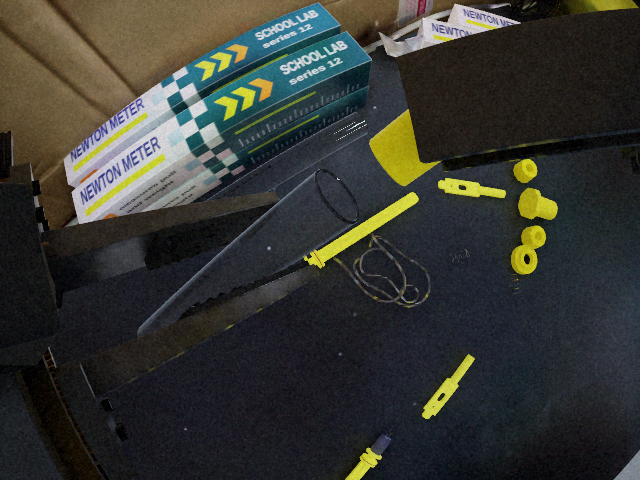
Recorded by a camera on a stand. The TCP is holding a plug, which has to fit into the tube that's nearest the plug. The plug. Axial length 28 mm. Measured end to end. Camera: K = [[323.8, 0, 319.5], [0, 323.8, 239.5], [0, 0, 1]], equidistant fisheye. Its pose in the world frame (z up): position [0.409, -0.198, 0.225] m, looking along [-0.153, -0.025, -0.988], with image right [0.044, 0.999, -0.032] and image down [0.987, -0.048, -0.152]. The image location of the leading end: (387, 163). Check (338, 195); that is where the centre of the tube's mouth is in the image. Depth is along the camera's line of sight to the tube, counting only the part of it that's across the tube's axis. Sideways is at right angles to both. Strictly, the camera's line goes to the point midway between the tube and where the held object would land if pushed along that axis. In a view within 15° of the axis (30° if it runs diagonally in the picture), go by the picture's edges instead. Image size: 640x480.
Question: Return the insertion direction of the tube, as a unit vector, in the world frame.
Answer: [0.37, -0.75, -0.55]
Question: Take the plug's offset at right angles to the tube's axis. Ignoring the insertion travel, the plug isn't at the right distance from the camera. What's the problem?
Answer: It's too far from the camera.
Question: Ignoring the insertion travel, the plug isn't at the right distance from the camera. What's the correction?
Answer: Bring it closer to the camera.
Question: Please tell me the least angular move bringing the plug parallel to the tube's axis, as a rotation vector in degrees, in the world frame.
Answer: [-1, 0, -1]
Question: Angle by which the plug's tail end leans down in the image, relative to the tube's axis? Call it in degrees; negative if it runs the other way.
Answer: -1.6
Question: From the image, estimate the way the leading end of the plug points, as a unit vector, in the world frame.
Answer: [0.39, -0.73, -0.56]
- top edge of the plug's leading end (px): (369, 140)
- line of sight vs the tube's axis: 67.2°
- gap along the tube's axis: 16.4 mm
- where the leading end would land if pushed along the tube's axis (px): (343, 195)
